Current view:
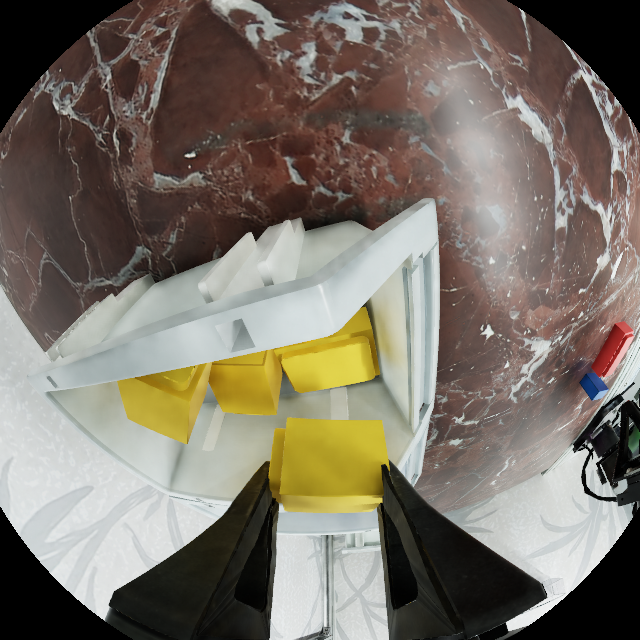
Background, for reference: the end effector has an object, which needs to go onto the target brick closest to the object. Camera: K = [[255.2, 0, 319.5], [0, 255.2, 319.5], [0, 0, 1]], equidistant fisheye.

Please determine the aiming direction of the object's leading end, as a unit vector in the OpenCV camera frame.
[0.01, -0.59, 0.81]
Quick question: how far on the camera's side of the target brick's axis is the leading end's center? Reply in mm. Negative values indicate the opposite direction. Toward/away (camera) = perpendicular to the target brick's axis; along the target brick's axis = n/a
-13
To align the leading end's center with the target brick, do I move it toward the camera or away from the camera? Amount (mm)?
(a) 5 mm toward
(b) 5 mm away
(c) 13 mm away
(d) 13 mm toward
d
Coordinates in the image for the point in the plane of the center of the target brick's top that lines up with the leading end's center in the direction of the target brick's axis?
[329, 387]
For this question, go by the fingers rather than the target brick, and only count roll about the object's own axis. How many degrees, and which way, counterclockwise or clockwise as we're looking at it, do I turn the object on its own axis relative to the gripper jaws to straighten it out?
6 degrees counterclockwise
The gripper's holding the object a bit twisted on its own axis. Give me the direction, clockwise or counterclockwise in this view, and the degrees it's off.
Clockwise, 6°
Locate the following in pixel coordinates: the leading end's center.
[331, 437]
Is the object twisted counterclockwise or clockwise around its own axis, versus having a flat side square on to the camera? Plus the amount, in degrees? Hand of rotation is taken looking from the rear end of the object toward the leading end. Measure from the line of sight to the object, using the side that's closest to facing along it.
6° clockwise
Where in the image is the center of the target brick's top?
[329, 370]
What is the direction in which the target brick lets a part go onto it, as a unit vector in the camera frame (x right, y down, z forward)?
[0.00, -0.57, 0.82]
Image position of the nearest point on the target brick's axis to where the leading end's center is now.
[331, 422]
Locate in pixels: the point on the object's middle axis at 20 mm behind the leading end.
[332, 479]
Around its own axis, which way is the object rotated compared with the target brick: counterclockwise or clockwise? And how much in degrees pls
20° clockwise
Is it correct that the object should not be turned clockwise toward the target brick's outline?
Yes
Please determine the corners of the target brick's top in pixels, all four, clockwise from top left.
[278, 359], [368, 340], [376, 379], [297, 394]
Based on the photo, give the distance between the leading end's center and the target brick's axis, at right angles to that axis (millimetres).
13
